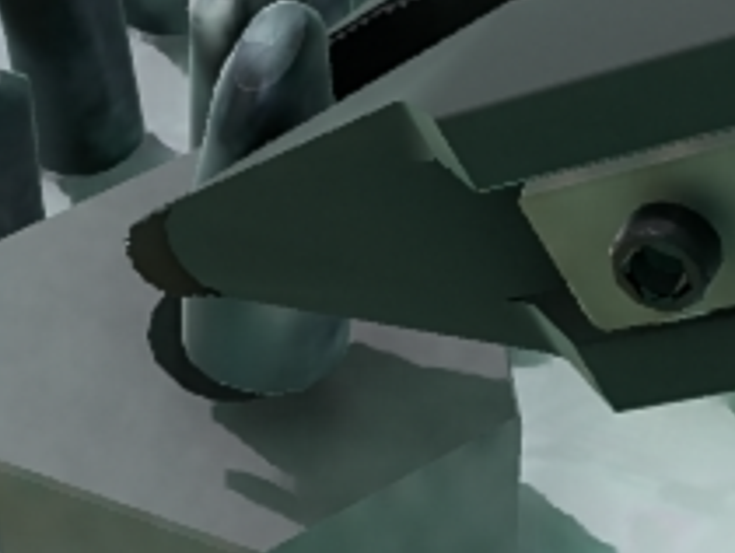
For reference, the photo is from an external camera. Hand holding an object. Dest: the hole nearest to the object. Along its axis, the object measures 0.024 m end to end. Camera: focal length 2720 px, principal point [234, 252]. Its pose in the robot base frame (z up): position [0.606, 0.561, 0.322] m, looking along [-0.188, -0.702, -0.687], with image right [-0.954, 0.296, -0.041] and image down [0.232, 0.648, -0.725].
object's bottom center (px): [266, 340]
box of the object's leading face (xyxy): [181, 283, 350, 399]
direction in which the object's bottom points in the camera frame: [-0.01, 0.75, 0.66]
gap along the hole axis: 2.7 mm
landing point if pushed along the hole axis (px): [267, 368]
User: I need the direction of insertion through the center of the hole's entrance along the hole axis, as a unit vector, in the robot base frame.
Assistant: [0.00, 0.00, -1.00]
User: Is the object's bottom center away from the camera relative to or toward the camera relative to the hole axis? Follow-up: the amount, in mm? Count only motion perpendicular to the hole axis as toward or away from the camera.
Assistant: toward, 4.0 mm
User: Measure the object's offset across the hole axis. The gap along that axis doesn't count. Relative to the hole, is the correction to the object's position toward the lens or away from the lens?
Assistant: Away from the lens
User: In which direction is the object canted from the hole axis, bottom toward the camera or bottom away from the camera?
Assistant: toward
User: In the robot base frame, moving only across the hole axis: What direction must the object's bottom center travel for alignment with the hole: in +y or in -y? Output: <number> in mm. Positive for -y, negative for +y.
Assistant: 4.3
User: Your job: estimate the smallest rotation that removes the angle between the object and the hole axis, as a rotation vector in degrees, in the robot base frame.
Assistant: [-1, 3, 0]
